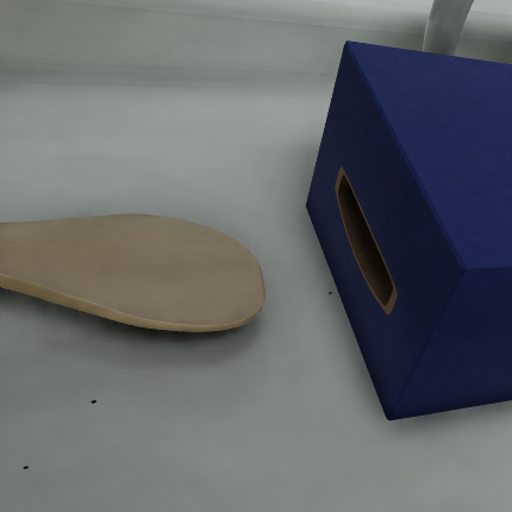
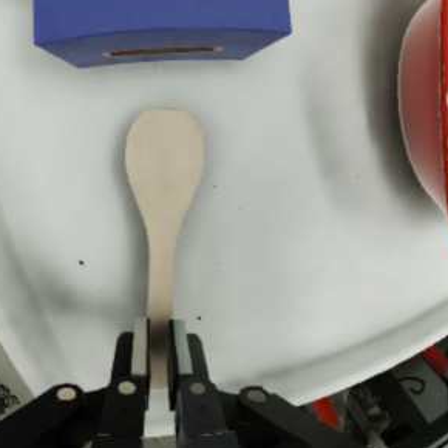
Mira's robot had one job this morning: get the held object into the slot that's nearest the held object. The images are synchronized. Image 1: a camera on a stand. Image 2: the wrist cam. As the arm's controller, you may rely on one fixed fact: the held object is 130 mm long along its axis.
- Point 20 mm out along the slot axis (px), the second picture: [166, 108]
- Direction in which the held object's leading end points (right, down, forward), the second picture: [0.03, -0.98, -0.18]
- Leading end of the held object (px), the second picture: [166, 107]
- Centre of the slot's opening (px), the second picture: [163, 51]
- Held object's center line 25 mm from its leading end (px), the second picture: [164, 173]
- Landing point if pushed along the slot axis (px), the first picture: [350, 279]

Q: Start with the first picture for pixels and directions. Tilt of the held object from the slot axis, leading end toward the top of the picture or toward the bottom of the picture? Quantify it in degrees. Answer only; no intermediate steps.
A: 9 deg down

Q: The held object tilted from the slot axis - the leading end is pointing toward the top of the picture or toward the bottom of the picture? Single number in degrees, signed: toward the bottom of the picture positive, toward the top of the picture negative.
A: 9
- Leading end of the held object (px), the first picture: [263, 284]
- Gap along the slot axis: 20 mm
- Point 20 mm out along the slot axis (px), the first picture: [269, 243]
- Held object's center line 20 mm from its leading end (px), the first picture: [163, 272]
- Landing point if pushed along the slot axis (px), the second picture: [163, 57]

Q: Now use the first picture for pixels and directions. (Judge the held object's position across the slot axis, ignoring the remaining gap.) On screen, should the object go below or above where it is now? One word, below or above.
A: above

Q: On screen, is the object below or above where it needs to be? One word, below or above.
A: below

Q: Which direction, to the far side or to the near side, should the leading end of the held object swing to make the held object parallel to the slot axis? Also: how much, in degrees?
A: 2 deg to the near side

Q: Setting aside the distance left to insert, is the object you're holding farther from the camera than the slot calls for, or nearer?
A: Farther

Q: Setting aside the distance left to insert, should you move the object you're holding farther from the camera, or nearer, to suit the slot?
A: Nearer
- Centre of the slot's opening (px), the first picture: [361, 241]

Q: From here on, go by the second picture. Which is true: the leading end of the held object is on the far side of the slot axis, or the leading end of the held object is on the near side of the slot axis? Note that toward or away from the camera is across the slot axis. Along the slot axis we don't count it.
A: Far side
